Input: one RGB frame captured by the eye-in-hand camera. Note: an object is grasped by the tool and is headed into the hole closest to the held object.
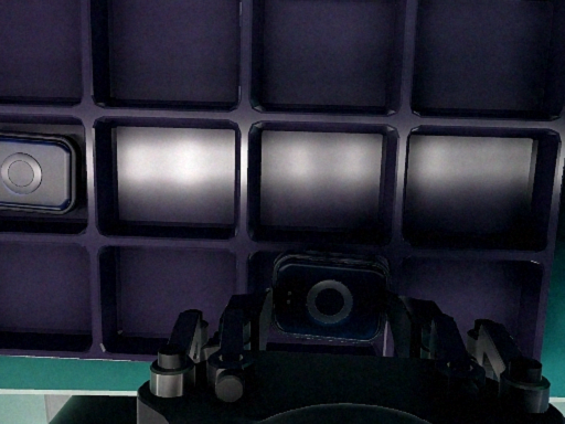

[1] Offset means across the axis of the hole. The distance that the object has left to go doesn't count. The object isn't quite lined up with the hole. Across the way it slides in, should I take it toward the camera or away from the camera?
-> away
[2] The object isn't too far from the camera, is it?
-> No, it isn't.
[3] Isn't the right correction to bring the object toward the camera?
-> No
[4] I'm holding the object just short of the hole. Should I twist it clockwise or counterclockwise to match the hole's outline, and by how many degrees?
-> Counterclockwise, 3 degrees.
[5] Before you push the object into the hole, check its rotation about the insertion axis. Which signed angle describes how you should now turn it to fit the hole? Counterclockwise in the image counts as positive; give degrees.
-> +3°
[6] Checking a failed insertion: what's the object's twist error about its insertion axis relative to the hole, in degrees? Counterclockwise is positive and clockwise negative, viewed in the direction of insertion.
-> -3°
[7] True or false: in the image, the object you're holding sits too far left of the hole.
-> False
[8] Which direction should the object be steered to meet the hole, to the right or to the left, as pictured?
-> It should be steered to the left.
